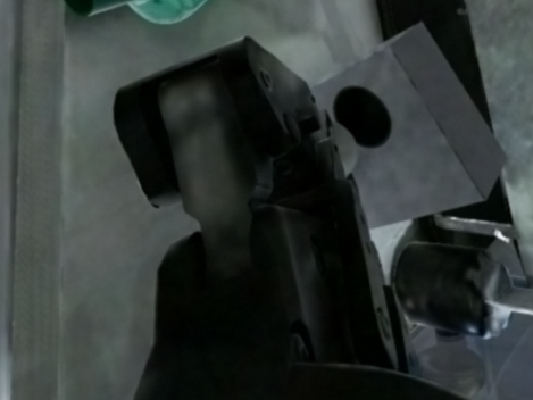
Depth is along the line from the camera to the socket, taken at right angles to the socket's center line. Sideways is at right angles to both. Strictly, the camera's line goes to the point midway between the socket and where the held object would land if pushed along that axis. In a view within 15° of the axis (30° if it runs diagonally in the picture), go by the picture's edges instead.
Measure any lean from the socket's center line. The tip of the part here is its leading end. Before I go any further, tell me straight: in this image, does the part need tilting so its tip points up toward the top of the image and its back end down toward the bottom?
No
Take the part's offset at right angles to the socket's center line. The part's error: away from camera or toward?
Away from the camera.
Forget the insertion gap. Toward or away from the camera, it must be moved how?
Toward the camera
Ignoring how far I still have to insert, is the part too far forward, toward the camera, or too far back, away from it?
It's too far back.
